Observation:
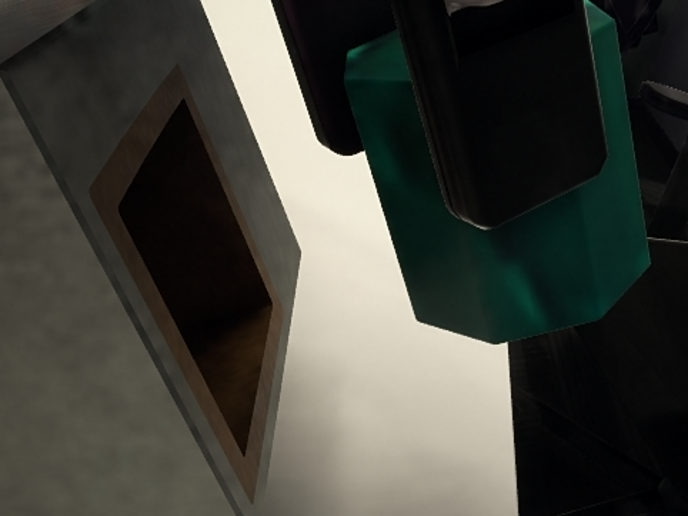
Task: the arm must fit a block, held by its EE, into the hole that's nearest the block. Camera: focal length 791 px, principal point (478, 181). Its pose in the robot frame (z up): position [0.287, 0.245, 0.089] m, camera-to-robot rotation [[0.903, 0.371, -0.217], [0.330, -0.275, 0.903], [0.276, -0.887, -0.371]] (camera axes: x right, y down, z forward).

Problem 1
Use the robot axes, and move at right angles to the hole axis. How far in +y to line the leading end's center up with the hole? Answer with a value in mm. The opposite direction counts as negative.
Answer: -1.3

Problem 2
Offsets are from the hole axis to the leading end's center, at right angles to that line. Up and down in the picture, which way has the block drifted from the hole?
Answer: Up

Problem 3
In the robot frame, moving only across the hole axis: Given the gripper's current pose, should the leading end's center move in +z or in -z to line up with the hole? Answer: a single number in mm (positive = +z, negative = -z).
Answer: -3.1

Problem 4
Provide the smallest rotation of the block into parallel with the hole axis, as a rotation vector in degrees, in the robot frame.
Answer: [1, -1, 0]

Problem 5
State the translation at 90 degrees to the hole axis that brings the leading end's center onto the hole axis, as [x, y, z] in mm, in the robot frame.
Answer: [2.7, -1.3, -3.1]

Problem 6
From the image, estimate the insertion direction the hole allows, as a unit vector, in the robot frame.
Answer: [-0.77, -0.40, -0.50]

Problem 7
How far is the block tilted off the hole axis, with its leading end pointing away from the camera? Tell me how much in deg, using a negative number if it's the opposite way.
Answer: 0

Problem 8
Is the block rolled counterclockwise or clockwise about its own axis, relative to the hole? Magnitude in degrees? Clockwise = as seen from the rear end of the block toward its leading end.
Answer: 3 degrees clockwise

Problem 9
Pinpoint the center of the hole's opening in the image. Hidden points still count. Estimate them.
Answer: (211, 264)

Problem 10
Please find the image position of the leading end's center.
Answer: (381, 188)

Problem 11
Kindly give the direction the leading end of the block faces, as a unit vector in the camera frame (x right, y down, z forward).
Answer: [-0.97, 0.25, -0.02]

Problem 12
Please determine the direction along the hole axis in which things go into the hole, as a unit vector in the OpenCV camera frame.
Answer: [-0.96, 0.27, -0.01]

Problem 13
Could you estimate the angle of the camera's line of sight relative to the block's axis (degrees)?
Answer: 84

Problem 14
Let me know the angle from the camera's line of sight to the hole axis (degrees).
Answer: 71

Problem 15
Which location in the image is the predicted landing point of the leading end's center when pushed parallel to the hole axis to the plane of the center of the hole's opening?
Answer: (205, 237)

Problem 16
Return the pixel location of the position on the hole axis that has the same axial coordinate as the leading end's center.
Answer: (388, 215)

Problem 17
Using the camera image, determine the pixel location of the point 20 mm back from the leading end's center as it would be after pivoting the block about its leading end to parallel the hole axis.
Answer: (507, 152)
